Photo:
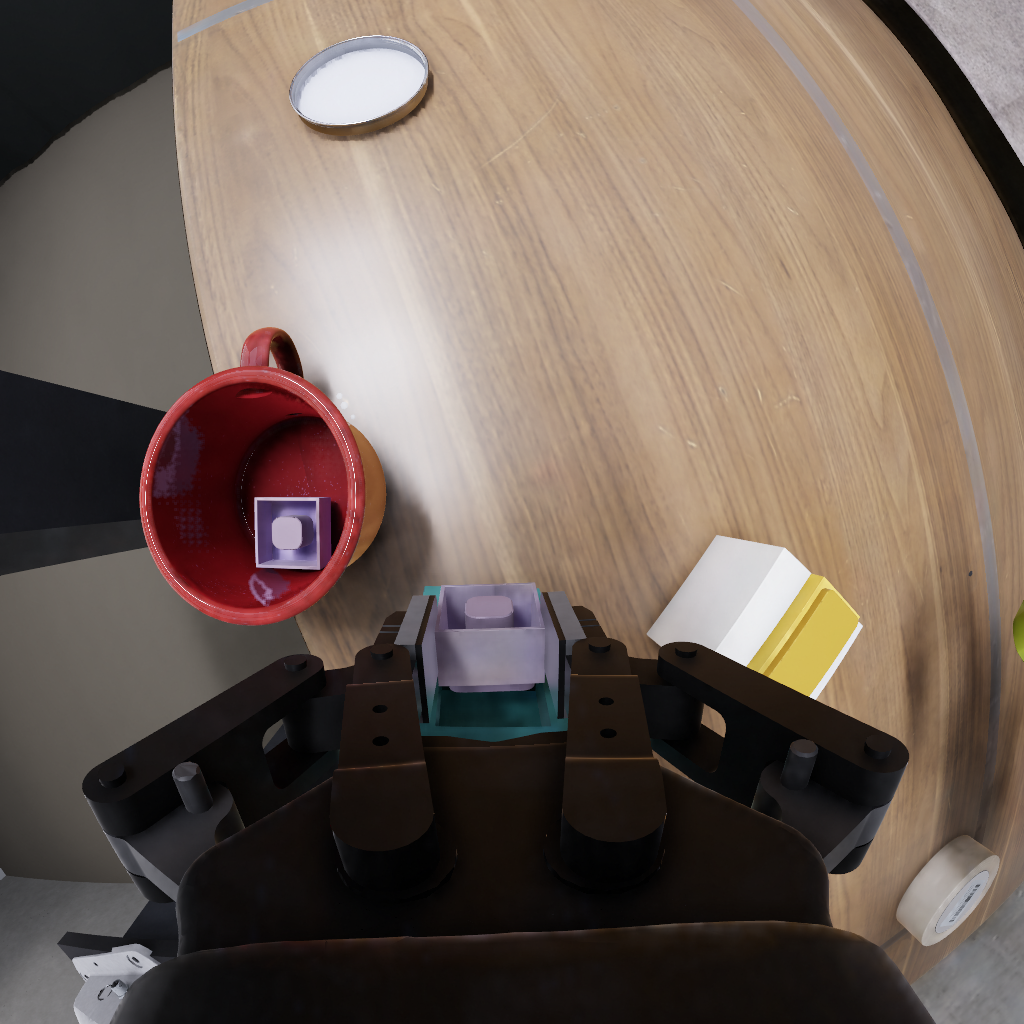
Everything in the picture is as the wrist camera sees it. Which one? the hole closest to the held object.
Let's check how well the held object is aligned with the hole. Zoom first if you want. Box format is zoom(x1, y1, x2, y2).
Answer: zoom(360, 590, 590, 820)
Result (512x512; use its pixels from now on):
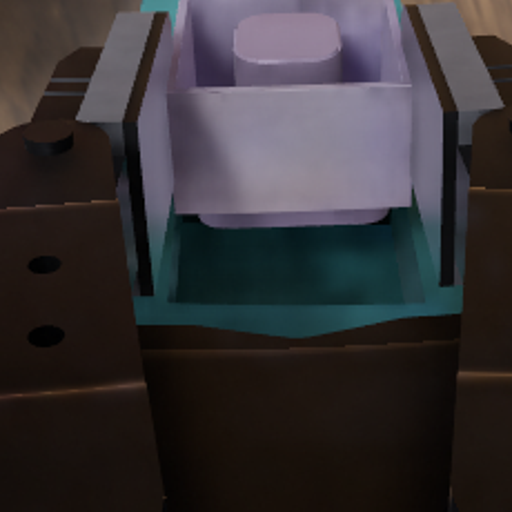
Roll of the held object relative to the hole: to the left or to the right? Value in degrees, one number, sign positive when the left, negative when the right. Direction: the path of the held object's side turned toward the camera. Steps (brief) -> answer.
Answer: Across its leading end, its midline runs from [202, 177] to [382, 171]
Matched to the hole, that would run from [202, 178] to [382, 170]
So it's rolled about 1° to the left
=> 1
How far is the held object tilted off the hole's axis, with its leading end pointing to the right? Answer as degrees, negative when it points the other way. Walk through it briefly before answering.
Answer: Leading end at [292, 175]
20 mm back along its center line: [287, 57]
If it were straight, that would be at [297, 60]
The difference has a component of 9.3 px to the left
At about 7.14 px/mm, that's 9.3 / 7.14 = 1.3 mm
Its back end leans asin(1.3 / 20) = 4° that way, so its leading end points to the right
=> 4
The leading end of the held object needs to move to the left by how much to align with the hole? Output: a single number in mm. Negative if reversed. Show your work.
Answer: Leading end at [292, 175], hole at [292, 225]
Gap along the axis ≈ 7.6 mm
Pushed straight in, it lands at [290, 214]
Its miss has a component of 2.4 px to the left
Scale that way ≈ 6.64 px/mm
Offset = 2.4 / 6.64 = 0.4 mm
=> -0.4
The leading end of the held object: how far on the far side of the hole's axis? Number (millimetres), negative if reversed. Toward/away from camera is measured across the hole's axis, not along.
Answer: 2.6
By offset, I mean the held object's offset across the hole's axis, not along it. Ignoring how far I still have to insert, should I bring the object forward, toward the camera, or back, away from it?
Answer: I should bring it forward.
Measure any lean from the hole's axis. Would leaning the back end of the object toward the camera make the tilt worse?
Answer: No
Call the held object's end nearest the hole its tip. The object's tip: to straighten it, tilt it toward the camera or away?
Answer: Away, by 2°.
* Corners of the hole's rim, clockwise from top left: [179, 155], [397, 157], [426, 303], [167, 303]
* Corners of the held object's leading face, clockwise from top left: [206, 130], [374, 125], [390, 224], [197, 230]
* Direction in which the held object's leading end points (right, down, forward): [0.01, 0.96, 0.29]
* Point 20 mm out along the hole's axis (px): [297, 116]
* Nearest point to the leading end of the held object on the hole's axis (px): [294, 185]
